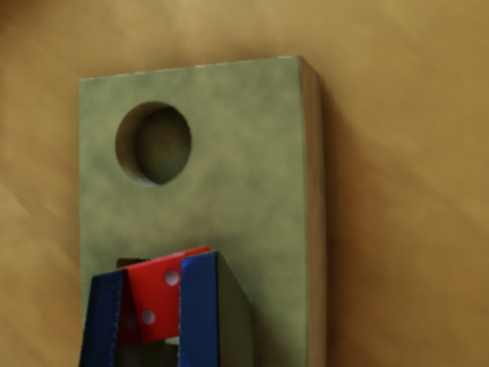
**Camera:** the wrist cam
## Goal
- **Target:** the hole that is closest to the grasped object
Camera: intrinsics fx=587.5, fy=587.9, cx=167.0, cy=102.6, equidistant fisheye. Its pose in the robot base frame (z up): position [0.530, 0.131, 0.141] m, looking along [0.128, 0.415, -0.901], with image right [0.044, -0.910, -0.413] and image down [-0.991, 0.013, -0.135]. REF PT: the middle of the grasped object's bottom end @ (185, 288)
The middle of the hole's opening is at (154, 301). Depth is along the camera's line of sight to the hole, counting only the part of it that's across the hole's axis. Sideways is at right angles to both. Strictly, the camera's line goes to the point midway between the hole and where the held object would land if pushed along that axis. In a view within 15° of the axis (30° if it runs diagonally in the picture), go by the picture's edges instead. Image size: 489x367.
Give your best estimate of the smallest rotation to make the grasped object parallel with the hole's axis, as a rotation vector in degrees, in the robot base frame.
[-4, -1, 0]

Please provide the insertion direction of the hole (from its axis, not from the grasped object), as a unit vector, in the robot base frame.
[0.00, 0.00, -1.00]

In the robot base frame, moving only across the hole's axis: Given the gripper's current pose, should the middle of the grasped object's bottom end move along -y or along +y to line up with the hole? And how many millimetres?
+y, 8.1 mm

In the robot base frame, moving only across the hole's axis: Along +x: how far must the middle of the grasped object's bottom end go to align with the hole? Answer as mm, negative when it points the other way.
-4.3

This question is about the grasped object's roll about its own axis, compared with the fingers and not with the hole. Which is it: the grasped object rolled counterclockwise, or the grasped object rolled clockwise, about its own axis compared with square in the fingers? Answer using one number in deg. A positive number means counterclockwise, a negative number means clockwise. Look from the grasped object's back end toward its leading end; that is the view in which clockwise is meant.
3

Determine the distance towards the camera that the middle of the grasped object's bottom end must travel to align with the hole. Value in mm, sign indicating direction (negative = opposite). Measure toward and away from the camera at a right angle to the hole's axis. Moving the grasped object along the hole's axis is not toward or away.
-9.2

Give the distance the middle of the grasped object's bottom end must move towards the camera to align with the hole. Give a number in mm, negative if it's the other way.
-9.2

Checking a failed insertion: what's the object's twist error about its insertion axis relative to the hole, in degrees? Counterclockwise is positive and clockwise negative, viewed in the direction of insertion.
15°

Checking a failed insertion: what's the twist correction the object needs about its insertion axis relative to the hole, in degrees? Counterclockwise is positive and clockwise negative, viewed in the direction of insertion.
-15°

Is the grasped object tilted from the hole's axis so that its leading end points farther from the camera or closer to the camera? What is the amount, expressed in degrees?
Farther, 4°

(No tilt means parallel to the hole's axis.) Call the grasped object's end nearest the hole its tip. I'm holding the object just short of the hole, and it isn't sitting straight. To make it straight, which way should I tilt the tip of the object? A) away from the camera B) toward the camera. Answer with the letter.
B

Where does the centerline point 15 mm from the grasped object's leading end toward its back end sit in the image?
(160, 299)

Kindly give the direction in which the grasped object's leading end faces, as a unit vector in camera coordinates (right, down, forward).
[0.34, 0.15, 0.93]

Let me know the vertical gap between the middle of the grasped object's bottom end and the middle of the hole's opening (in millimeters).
2.1 mm

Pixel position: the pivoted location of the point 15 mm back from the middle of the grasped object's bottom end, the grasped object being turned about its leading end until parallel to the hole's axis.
(155, 299)

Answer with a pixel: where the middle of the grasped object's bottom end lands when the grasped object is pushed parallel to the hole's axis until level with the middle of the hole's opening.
(189, 286)
